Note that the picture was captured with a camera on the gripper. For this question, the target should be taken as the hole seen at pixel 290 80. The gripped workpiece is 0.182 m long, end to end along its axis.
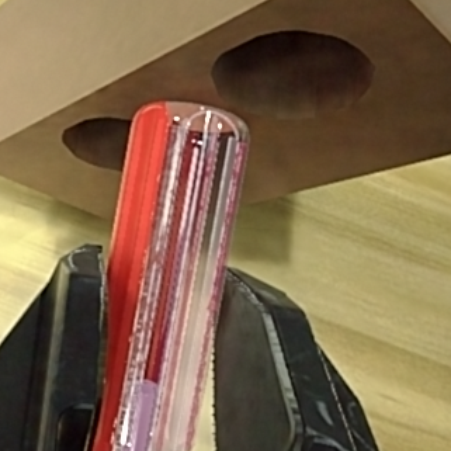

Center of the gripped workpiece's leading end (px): [193, 114]
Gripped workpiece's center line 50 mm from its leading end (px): [147, 377]
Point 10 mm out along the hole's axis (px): [286, 133]
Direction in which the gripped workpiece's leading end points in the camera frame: [0.17, -0.98, -0.03]
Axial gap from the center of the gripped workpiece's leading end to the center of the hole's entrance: 2.4 mm
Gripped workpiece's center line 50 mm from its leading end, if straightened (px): [162, 381]

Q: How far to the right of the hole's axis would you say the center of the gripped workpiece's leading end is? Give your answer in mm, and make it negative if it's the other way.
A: -16.3

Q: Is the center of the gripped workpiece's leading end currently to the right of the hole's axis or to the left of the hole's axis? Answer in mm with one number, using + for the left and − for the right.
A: 16.3

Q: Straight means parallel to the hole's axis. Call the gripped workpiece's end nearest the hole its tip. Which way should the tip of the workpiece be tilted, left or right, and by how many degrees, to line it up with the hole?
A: Left, 4 degrees

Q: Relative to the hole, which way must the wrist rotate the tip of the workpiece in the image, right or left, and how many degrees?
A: Left, 4 degrees

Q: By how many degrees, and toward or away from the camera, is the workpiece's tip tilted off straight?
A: 14 degrees, toward the camera.

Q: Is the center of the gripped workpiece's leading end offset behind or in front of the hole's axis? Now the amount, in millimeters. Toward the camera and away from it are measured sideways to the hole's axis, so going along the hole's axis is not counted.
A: Behind, 9.3 mm

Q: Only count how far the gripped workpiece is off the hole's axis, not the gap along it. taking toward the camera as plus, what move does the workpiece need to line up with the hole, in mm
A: +9.3 mm
